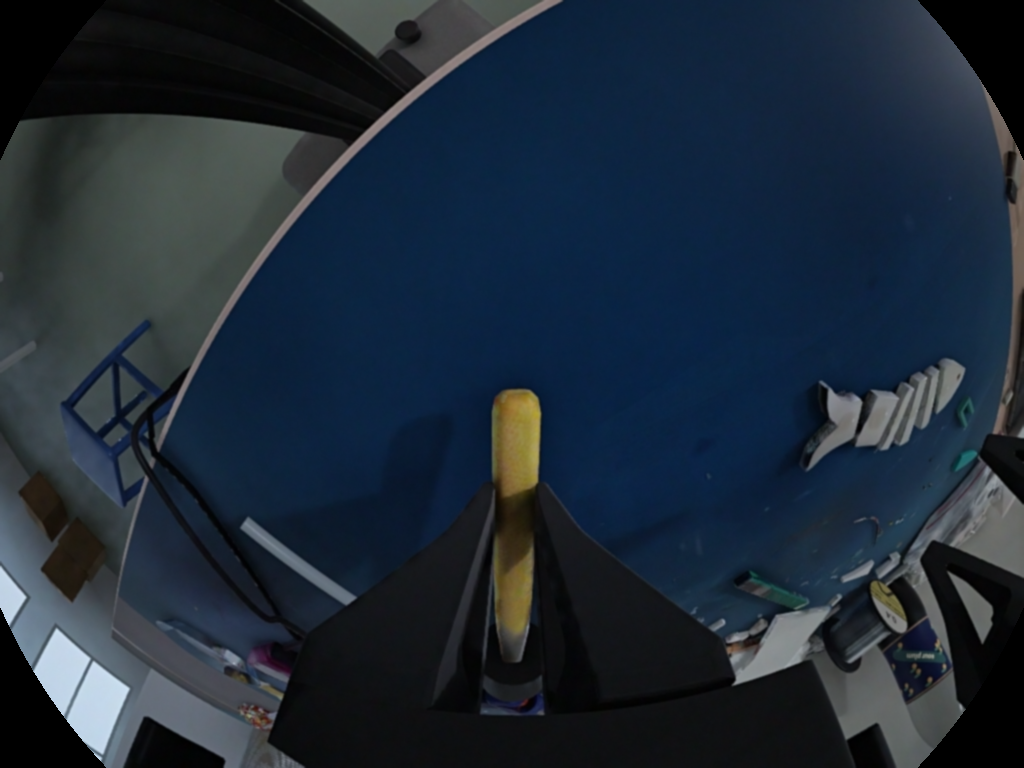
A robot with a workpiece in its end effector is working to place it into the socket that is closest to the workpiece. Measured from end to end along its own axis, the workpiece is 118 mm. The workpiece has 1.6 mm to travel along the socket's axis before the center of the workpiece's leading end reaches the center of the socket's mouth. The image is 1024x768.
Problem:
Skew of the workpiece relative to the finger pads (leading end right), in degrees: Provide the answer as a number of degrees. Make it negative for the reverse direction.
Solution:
0

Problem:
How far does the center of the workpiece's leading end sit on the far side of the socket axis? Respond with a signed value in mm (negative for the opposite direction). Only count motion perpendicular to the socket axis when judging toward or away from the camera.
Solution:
-4.6

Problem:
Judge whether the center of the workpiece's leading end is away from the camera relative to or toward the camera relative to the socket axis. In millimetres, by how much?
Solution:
Toward, 4.6 mm

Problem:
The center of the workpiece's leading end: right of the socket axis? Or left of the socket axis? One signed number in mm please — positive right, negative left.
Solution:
-0.6

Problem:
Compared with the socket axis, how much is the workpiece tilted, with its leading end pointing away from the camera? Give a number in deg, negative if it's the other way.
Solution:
-13

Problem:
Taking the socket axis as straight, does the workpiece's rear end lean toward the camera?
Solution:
No

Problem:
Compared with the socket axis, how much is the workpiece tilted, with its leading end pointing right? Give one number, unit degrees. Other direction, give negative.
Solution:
0
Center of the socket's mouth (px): [513, 650]
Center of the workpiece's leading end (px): [512, 658]
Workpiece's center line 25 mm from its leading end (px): [512, 624]
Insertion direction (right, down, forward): [0.00, 0.88, 0.47]
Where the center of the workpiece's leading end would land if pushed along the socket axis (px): [511, 660]
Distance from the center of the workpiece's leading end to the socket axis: 4.7 mm
